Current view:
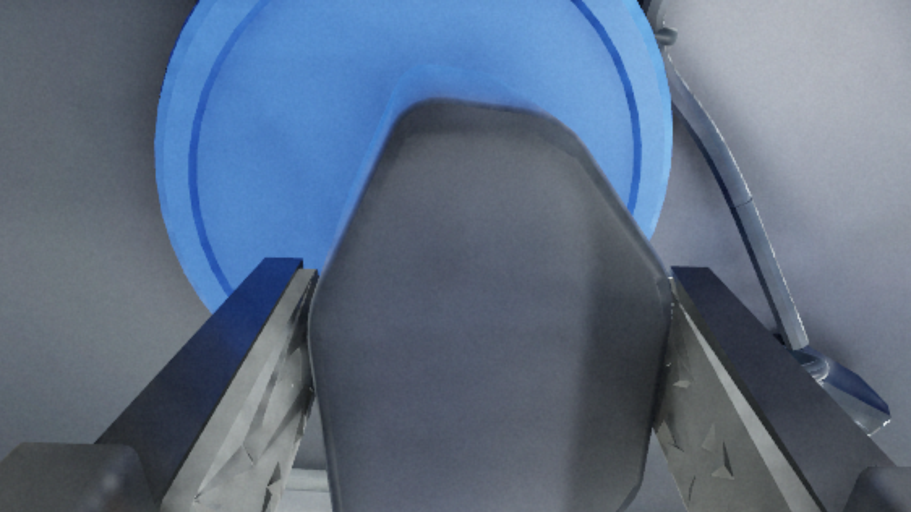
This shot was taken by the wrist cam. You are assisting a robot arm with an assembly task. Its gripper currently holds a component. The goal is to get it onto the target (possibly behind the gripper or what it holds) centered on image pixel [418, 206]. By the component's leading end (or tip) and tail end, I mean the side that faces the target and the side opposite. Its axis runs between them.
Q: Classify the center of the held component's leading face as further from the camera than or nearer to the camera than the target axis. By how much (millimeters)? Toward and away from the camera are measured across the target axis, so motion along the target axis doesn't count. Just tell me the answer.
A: 0 mm

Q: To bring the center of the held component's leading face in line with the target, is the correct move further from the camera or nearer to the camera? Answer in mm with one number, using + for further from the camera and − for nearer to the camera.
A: 0

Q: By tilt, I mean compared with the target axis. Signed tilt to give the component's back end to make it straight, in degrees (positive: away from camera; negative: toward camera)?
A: +10°

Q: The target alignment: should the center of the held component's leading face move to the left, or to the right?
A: Left
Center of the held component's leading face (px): x=463, y=270
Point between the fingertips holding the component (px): x=482, y=326
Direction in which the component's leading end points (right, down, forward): [-0.07, -0.45, 0.89]
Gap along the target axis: 26 mm
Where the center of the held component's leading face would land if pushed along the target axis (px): x=451, y=202
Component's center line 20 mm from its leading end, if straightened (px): x=476, y=346
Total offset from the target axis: 6 mm
